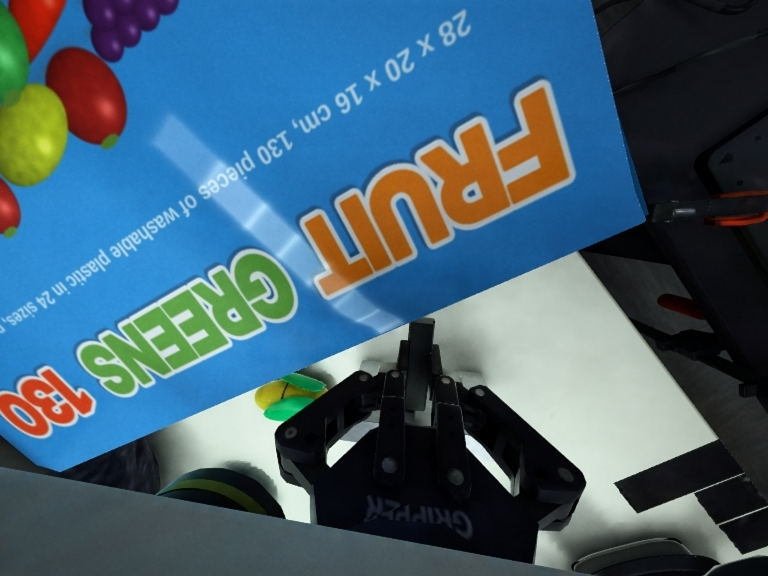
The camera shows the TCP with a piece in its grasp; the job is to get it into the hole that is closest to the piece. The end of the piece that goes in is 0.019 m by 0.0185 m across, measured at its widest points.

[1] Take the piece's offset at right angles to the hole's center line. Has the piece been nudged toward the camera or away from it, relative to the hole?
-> Toward it

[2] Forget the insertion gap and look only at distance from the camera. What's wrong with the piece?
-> Too close to the camera.

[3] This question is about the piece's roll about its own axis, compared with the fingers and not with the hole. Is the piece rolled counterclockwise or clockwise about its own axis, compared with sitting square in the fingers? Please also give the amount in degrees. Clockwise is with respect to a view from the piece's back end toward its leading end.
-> clockwise, 1°

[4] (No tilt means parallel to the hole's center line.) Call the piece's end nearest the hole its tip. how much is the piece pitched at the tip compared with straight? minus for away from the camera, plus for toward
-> +3°

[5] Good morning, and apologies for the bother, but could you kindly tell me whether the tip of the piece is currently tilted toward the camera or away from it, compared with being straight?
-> Toward

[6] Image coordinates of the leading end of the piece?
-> (413, 403)

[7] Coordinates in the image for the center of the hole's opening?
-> (401, 409)

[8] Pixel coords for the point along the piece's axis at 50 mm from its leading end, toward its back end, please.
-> (419, 343)

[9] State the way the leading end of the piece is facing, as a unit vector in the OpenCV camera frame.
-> [-0.07, 0.98, 0.19]

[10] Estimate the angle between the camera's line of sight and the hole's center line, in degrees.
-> 50°

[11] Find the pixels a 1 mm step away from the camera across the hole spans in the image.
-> 0.9

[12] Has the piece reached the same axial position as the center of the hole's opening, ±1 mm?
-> no

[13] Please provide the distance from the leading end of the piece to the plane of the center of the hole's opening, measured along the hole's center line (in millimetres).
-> 10.0 mm

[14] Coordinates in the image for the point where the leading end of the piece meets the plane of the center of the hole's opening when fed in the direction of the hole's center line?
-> (412, 414)
